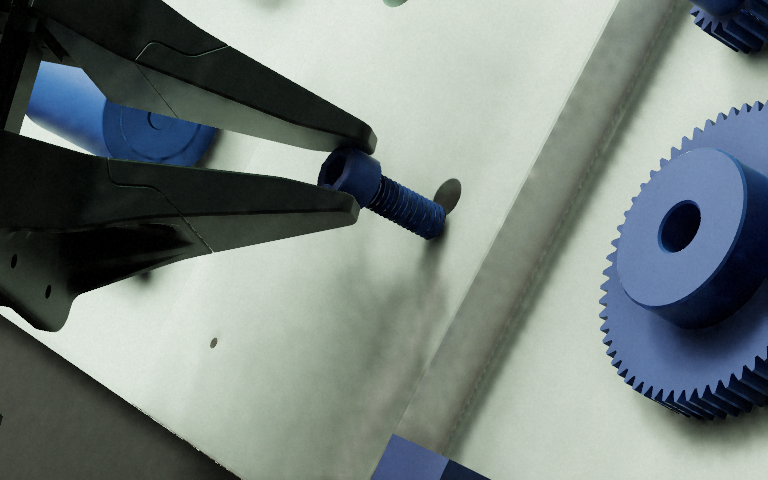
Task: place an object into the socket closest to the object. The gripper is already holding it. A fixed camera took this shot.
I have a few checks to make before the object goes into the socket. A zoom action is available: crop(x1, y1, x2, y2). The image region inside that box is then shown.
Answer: crop(310, 130, 480, 300)
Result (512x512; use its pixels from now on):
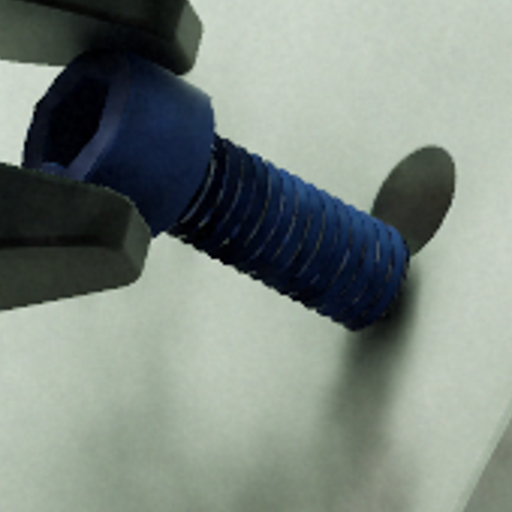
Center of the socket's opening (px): x=410, y=204
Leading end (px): x=376, y=281
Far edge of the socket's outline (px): x=379, y=187
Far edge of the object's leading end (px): x=351, y=267
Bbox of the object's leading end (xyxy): [340, 230, 413, 332]
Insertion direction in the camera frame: [0.74, 0.40, 0.55]
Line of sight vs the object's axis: 58.6°
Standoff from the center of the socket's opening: 0.9 mm
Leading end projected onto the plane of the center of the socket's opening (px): x=386, y=286
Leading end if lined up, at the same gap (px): x=401, y=198
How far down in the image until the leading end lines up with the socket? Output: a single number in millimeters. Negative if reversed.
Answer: -6.0
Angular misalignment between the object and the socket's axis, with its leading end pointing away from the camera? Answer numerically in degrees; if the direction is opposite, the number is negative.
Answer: -2.4
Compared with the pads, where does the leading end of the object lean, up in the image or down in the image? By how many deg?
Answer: Down, 3.8°
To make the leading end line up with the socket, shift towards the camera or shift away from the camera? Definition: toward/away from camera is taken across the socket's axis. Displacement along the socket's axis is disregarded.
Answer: Away
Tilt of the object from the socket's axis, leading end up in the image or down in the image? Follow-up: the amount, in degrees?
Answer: Up, 0.8°
